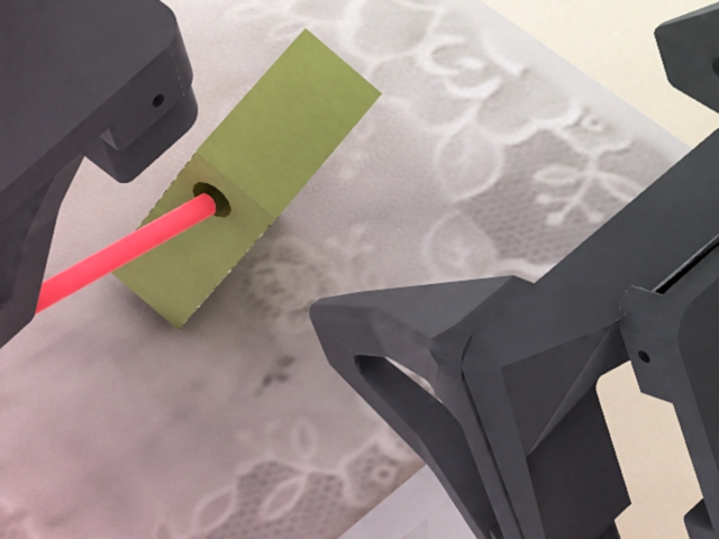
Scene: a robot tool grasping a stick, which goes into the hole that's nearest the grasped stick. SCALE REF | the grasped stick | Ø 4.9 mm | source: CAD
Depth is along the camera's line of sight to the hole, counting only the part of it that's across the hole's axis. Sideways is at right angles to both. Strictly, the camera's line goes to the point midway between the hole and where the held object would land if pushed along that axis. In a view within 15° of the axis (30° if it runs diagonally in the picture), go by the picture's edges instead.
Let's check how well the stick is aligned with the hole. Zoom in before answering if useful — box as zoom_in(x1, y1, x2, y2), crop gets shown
zoom_in(120, 130, 320, 330)
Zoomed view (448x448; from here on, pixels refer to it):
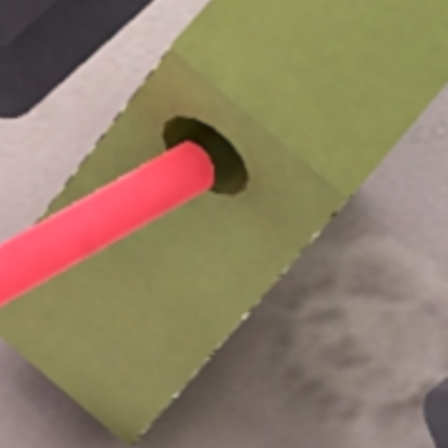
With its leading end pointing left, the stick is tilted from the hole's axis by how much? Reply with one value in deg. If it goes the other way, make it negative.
-16
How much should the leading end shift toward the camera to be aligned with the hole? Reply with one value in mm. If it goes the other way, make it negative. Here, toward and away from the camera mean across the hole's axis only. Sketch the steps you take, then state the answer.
Leading end at (199, 163), hole at (205, 155)
Gap along the axis ≈ 1.3 mm
Pushed straight in, it lands at (207, 154)
Its miss has a component of 2.5 px toward the camera
Scale that way ≈ 5.64 px/mm
Offset = 2.5 / 5.64 = 0.4 mm
Final answer: -0.4
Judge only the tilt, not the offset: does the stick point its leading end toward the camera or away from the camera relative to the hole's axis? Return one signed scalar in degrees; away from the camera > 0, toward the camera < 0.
4
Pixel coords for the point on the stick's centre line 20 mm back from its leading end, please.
(37, 254)
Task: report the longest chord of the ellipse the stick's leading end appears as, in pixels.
52 px
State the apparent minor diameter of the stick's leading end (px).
29 px
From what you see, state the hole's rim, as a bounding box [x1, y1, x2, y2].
[162, 116, 248, 195]
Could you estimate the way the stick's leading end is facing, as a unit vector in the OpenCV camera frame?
[0.69, -0.42, 0.58]
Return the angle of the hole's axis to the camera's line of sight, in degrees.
59°
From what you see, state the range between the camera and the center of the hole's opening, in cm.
51.6 cm
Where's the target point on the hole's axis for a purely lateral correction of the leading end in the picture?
(197, 165)
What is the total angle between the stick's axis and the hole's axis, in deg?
17°
